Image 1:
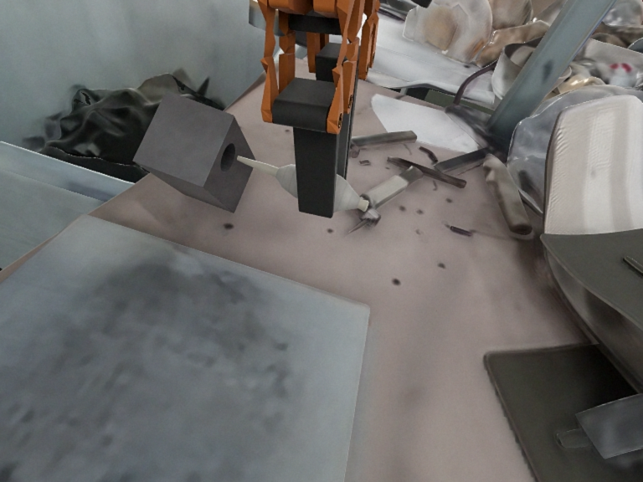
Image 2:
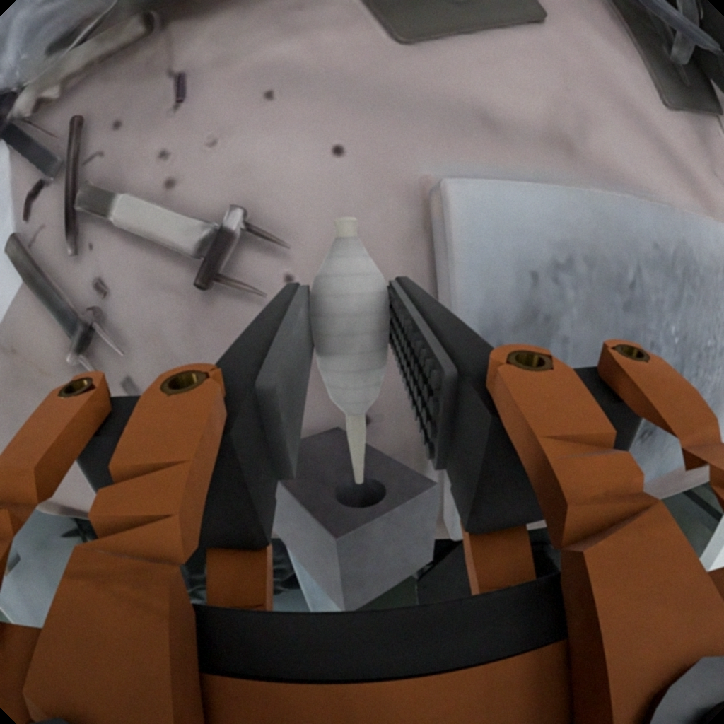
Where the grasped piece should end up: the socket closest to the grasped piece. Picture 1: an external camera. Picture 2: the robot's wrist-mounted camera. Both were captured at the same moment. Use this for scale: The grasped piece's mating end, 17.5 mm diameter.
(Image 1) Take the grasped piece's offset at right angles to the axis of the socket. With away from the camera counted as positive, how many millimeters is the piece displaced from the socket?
-1.8 mm
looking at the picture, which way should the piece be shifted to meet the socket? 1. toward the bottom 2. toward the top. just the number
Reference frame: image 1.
1
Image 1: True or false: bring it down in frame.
True
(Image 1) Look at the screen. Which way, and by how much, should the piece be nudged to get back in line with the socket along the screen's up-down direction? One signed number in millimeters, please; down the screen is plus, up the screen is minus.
+2.4 mm
